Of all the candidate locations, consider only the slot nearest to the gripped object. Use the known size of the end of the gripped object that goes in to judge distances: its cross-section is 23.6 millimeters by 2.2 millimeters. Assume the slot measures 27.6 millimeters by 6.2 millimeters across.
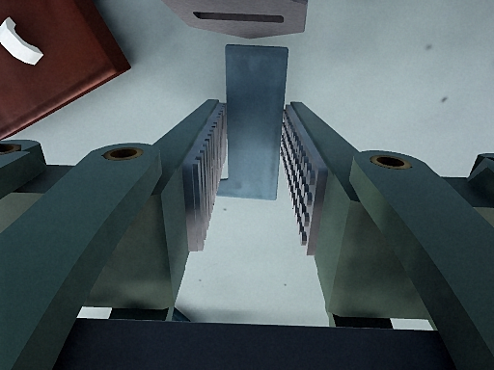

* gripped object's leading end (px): [256, 44]
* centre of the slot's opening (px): [238, 17]
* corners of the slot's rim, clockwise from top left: [191, 11], [283, 15], [284, 23], [198, 18]
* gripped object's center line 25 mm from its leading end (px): [252, 113]
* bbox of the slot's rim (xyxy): [191, 11, 284, 23]
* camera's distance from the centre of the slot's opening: 10.3 cm
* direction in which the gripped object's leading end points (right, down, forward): [0.06, -0.86, -0.50]
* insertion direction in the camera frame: [0.09, -0.97, -0.21]
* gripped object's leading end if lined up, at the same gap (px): [237, 30]
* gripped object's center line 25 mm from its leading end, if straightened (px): [250, 116]
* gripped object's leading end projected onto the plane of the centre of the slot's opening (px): [257, 33]
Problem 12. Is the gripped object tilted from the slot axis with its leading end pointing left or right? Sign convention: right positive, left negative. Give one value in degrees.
-1.9
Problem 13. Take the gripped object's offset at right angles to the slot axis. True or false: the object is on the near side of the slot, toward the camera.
False
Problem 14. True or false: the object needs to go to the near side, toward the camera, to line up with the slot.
True
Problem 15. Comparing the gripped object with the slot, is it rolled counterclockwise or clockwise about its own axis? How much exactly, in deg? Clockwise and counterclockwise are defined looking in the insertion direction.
5.5° clockwise
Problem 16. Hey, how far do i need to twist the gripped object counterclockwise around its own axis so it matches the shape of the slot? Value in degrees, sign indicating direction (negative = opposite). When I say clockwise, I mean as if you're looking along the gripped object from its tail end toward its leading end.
5.5
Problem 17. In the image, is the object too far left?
No
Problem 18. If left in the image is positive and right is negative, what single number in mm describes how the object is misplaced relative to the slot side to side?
-6.8 mm
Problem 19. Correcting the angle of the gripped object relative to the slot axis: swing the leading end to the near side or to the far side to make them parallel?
far side
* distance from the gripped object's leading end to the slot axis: 16.3 mm
